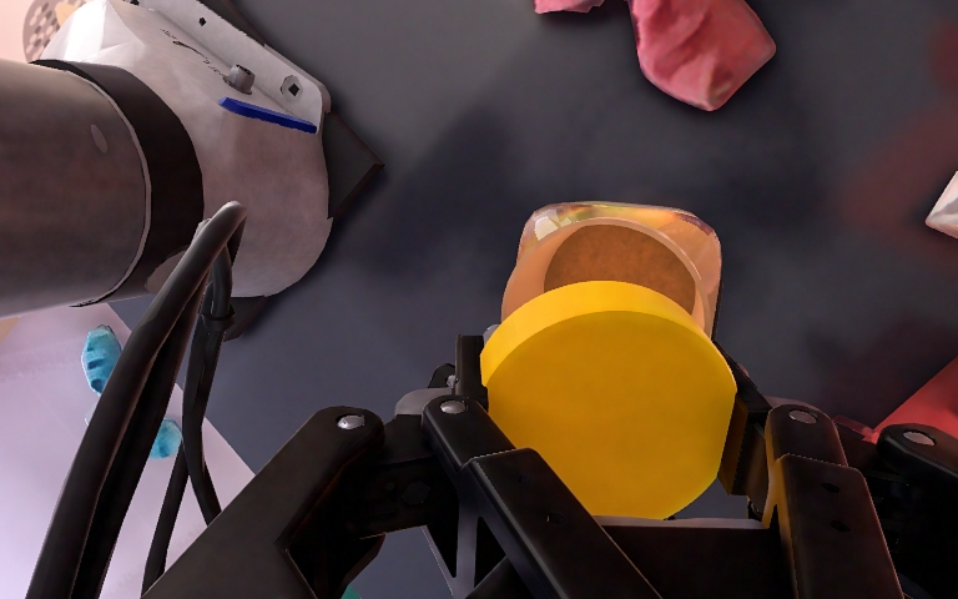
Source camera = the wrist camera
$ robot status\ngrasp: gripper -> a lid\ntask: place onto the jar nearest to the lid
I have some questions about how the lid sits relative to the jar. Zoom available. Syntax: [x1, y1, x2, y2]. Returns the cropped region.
[390, 109, 880, 599]
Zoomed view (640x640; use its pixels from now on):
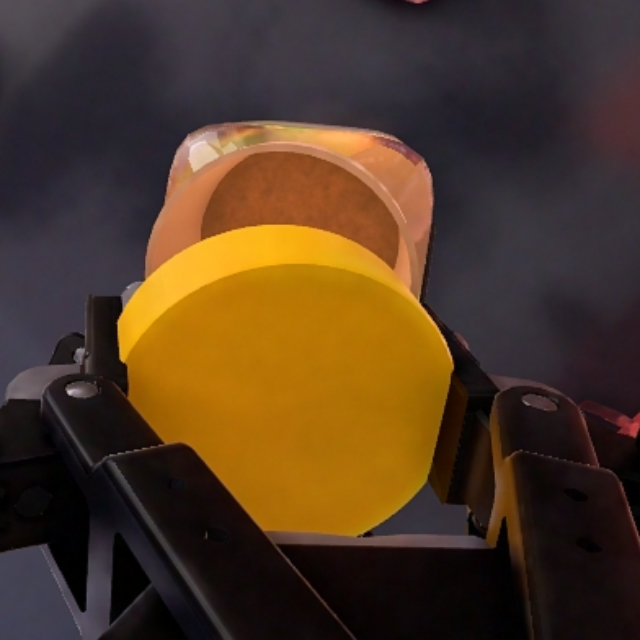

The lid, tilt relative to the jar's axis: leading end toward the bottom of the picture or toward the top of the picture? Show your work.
Leading end at (265, 373)
10 mm back along its center line: (276, 403)
If it were straight, that would be at (259, 390)
The difference has a component of 13.3 px toward the bottom of the picture
At about 5.55 px/mm, that's 13.3 / 5.55 = 2.4 mm
Its back end leans asin(2.4 / 10) = 14° that way, so its leading end points toward the top of the picture
Final answer: up

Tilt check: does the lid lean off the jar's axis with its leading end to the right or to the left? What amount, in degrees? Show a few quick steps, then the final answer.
Leading end at (265, 373)
10 mm back along its center line: (276, 403)
If it were straight, that would be at (259, 390)
The difference has a component of 16.9 px to the right
At about 5.87 px/mm, that's 16.9 / 5.87 = 2.9 mm
Its back end leans asin(2.9 / 10) = 17° that way, so its leading end points to the left
Final answer: 17° left

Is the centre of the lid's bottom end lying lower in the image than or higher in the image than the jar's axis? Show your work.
Leading end at (265, 373), jar at (275, 279)
Gap along the axis ≈ 15.4 mm
Pushed straight on, it lands at (274, 351)
Its miss has a component of 72.0 px toward the bottom of the picture
Scale that way ≈ 4.86 px/mm
Offset = 72.0 / 4.86 = 14.8 mm
Final answer: lower

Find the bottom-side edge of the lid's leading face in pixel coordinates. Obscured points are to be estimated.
(254, 501)

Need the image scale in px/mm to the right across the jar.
5.1

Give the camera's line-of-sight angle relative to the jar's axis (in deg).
12

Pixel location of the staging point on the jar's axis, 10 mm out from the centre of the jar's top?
(270, 288)

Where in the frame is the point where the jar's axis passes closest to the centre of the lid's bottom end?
(266, 294)
